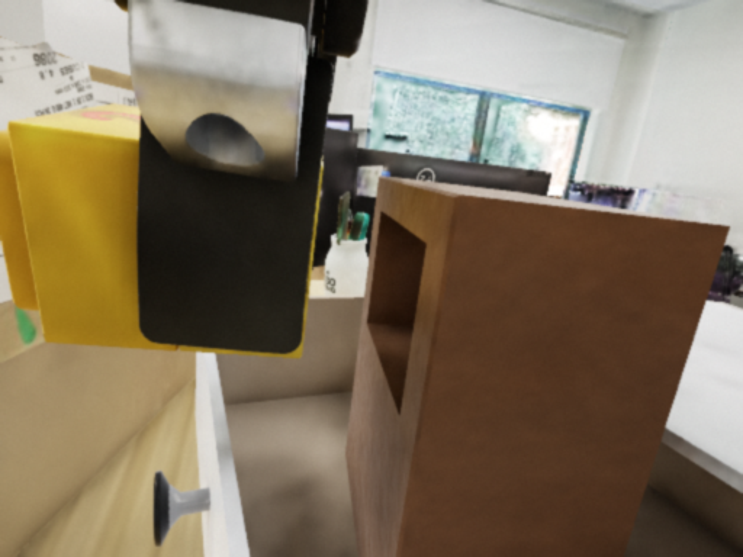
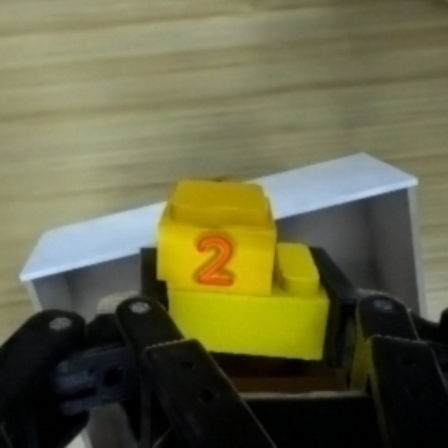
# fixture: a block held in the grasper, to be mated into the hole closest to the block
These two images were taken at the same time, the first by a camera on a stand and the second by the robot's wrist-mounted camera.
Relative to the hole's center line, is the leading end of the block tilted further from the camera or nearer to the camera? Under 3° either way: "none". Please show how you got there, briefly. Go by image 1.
If it were straight, the block would be seen about 89° from end-on
It's seen about 89° from end-on
Its back end leans 89 - 89 = 0°
Answer: none

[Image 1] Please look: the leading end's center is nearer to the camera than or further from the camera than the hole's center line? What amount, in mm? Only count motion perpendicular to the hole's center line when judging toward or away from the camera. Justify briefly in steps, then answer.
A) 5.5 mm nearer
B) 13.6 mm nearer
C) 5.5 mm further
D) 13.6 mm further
Image 1: leading end at (312, 222), hole at (388, 294)
Image 2: leading end at (236, 325), hole at (253, 348)
Let g be the gap along the axis, d the offset away from image 1's camera, and s the offset downward in image 1
s ≈ -13.9 mm
In image 1 it looks 16.0 mm out along the axis: 0.98 g + 0.2 d + 0.01 s = 16.0
In image 2 it looks -5.7 mm across the axis (right is positive): 0.89 d - 0.46 s = -5.7
Solving: g = 19.2 mm, d = -13.6 mm
Answer: B

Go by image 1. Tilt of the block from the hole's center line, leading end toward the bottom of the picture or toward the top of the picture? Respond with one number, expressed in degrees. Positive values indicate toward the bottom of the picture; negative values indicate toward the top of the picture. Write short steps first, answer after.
Leading end at (312, 222)
30 mm back along its center line: (150, 204)
If it were straight, that would be at (150, 206)
The difference has a component of 2.6 px toward the top of the picture
At about 5.39 px/mm, that's 2.6 / 5.39 = 0.5 mm
Its back end leans asin(0.5 / 30) = 1° that way, so its leading end points toward the bottom of the picture
Answer: 1

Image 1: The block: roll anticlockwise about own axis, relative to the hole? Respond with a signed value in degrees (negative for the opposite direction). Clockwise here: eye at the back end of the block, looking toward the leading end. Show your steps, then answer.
Across its leading end, its midline runs from (305, 294) to (321, 140)
Matched to the hole, that would run from (304, 299) to (321, 139)
So it's rolled about 10° clockwise
Answer: -10
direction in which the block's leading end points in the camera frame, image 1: [0.98, 0.10, 0.17]
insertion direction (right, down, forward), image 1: [0.98, 0.08, 0.16]
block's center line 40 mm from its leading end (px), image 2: (245, 204)
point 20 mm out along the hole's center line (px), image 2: (257, 298)
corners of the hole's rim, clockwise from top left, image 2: (180, 324), (305, 323), (338, 376), (189, 379)
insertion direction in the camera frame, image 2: [-0.03, 0.95, 0.30]
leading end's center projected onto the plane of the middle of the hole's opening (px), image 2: (232, 377)
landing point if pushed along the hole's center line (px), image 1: (407, 232)

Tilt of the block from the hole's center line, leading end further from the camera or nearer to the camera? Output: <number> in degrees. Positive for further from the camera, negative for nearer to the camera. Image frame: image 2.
1
